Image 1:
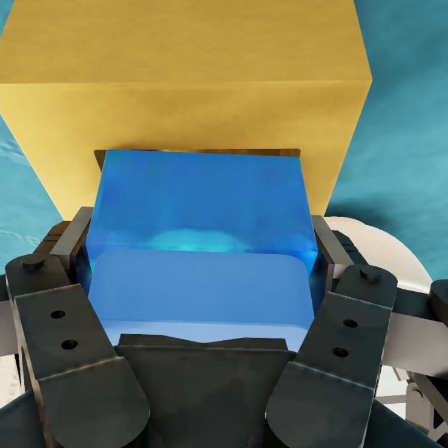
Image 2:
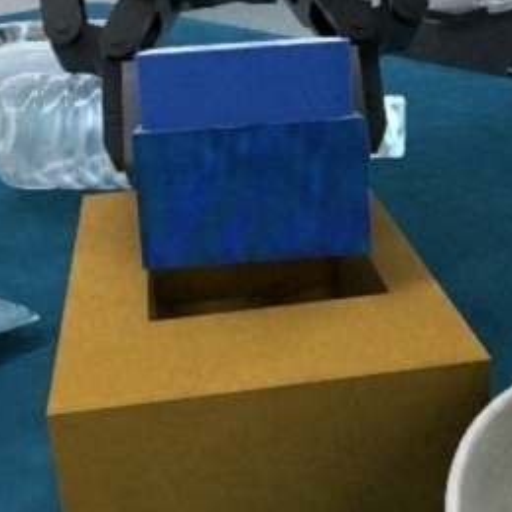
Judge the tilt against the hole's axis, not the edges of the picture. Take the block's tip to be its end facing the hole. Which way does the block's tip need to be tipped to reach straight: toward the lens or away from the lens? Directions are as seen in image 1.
Toward the lens, by 11°.
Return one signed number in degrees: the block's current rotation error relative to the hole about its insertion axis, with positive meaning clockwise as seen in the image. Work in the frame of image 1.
5
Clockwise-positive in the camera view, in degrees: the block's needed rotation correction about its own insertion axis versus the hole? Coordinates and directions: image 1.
-5°
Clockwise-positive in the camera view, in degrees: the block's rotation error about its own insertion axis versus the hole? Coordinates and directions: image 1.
5°
